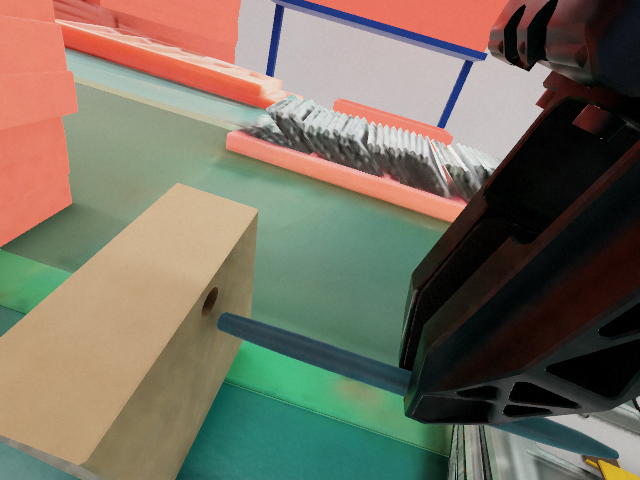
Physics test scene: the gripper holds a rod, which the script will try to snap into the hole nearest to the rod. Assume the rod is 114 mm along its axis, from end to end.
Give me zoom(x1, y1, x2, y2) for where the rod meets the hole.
zoom(180, 250, 340, 410)
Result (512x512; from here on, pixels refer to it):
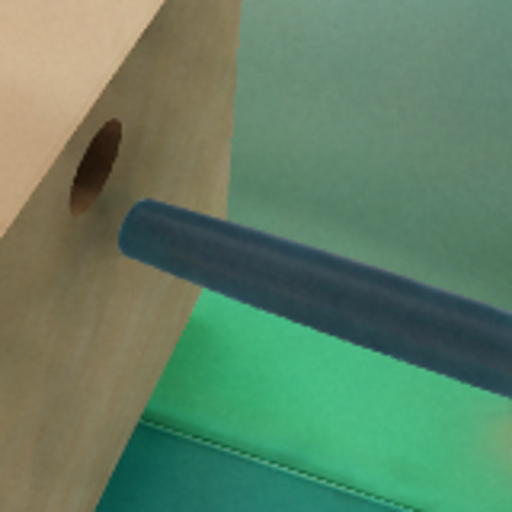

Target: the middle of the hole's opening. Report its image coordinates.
[96, 166]

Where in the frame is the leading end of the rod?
[125, 223]

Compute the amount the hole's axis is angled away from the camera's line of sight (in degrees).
72°

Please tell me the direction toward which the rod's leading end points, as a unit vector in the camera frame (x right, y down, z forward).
[-0.95, -0.32, 0.02]

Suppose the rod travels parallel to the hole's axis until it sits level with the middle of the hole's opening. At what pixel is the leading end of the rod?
[97, 213]

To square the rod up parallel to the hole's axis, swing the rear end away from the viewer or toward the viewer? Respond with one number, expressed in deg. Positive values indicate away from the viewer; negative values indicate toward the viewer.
-2

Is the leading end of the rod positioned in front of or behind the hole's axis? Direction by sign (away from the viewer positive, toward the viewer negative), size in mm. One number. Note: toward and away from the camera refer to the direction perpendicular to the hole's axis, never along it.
+5

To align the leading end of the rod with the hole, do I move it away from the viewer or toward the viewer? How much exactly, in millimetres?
Toward, 5 mm
